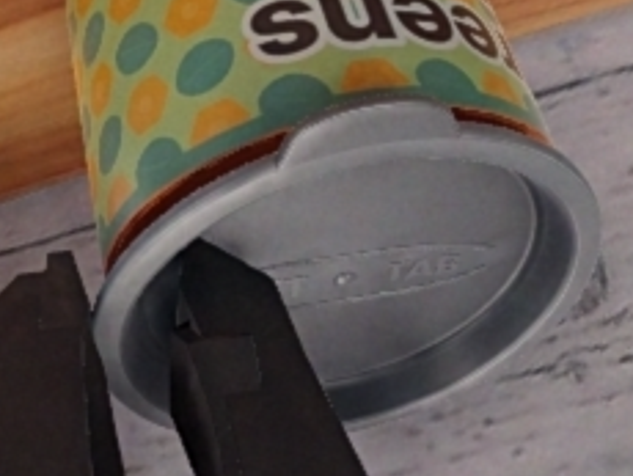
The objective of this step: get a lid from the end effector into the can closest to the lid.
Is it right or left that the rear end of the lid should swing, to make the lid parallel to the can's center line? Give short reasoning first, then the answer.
Leading end at (343, 277)
10 mm back along its center line: (363, 342)
If it were straight, that would be at (361, 348)
The difference has a component of 3.1 px right
At about 8.15 px/mm, that's 3.1 / 8.15 = 0.4 mm
Its rear end leans asin(0.4 / 10) = 2° that way, so its leading end points left
Final answer: left
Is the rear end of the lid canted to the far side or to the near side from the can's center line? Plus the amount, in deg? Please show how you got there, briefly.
If it were straight, the lid would be seen about 66° from end-on
It's seen about 57° from end-on
Its rear end leans 66 - 57 = 9° to the near side, so its leading end points to the far side
Final answer: near side, 9°
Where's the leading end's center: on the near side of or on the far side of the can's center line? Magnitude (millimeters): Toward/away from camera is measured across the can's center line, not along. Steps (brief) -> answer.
Leading end at (343, 277), can at (339, 248)
Gap along the axis ≈ 5.7 mm
Pushed straight in, it lands at (333, 237)
Its miss has a component of 12.4 px to the near side
Scale that way ≈ 3.29 px/mm
Offset = 12.4 / 3.29 = 3.8 mm
Final answer: near side, 3.8 mm
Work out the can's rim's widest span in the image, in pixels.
455 px
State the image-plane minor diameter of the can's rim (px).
199 px
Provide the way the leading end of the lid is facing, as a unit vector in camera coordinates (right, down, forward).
[-0.14, -0.76, 0.63]
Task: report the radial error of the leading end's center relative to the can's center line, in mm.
3.8 mm
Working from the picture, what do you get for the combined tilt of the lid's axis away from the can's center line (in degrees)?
10°
